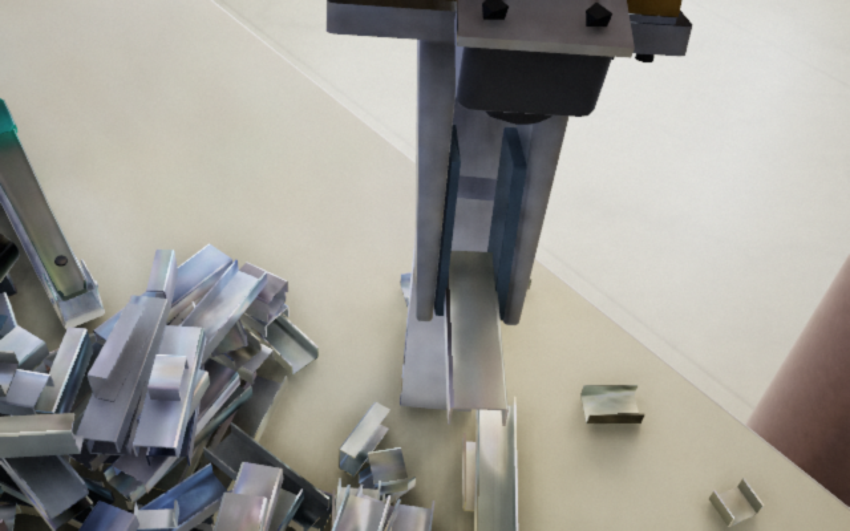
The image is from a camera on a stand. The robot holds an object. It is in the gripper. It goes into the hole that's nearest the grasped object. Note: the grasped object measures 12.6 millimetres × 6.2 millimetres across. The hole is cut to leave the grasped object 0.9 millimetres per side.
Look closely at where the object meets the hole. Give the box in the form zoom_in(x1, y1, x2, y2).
zoom_in(250, 100, 620, 470)
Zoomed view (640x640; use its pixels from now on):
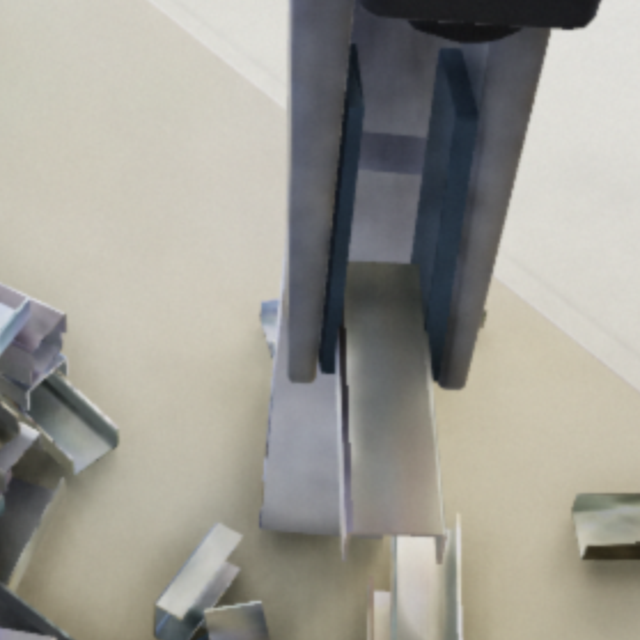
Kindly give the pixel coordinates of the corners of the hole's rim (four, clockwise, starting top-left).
(340, 129), (433, 138), (426, 175), (335, 167)
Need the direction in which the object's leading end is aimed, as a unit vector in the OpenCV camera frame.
[-0.01, -0.70, 0.72]
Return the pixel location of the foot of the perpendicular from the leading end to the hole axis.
(381, 259)
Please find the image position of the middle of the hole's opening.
(384, 152)
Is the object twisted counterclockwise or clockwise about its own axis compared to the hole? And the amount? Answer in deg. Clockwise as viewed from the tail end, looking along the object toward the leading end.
counterclockwise, 0.6°
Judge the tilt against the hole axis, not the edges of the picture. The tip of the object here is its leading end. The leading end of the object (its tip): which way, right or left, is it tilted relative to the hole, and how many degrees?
Left, 3.6°
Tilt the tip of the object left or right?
Right
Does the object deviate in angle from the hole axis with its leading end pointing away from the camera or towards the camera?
away
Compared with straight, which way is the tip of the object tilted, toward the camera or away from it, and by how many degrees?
Away from the camera, 3.2°
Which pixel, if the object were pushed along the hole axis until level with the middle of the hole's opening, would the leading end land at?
(380, 170)
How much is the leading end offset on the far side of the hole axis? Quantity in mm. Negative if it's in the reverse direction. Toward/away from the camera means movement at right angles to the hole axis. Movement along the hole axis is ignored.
4
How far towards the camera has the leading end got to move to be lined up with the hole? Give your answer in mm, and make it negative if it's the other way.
4
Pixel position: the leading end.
(377, 277)
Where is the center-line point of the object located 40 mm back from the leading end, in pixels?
(390, 493)
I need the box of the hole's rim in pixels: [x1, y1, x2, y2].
[335, 129, 433, 175]
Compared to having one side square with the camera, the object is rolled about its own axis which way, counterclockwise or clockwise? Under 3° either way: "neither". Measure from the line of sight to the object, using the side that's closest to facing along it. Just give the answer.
clockwise
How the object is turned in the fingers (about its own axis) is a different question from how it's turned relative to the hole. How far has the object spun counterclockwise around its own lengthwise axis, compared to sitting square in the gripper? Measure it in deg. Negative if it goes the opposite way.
0.8
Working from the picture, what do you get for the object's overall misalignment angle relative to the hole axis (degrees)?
4.8°
